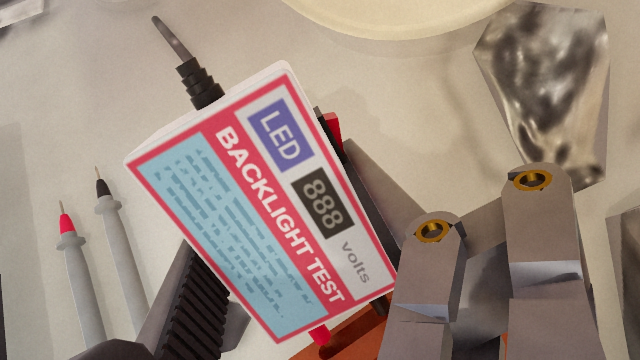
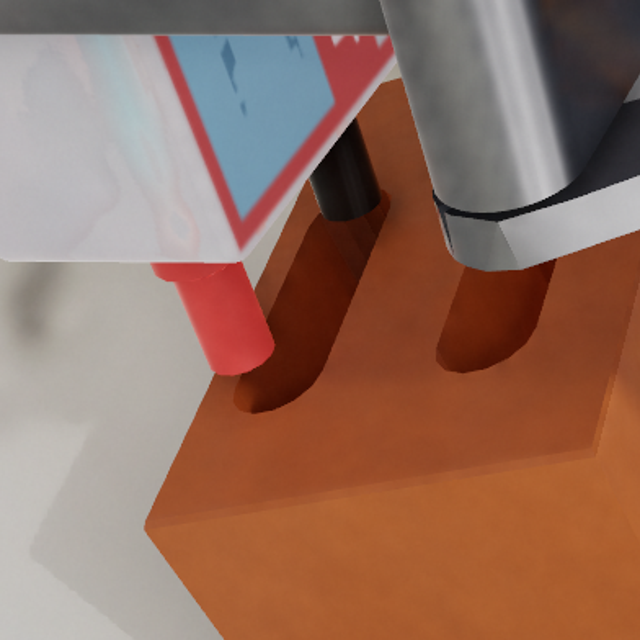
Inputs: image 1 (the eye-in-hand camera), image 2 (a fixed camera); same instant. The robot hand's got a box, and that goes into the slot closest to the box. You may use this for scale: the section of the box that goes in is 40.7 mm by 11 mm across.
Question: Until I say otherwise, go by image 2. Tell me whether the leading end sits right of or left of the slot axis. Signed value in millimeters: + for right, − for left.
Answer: -0.5
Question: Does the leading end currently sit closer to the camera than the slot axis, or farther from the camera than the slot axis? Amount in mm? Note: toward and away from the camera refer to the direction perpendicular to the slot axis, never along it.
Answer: closer, 0.1 mm
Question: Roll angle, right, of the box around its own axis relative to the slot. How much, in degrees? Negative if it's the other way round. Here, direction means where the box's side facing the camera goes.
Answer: -9
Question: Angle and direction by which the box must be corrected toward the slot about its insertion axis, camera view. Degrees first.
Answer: 9° counterclockwise
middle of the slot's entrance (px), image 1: (357, 328)
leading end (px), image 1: (352, 323)
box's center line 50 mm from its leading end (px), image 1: (297, 241)
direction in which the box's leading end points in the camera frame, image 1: [0.46, 0.79, 0.39]
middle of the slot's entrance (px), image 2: (315, 294)
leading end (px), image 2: (299, 275)
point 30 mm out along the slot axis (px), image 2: (193, 89)
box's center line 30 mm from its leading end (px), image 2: (213, 51)
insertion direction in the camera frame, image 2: [0.44, 0.70, 0.56]
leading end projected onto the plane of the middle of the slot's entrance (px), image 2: (312, 297)
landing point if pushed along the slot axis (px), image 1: (356, 328)
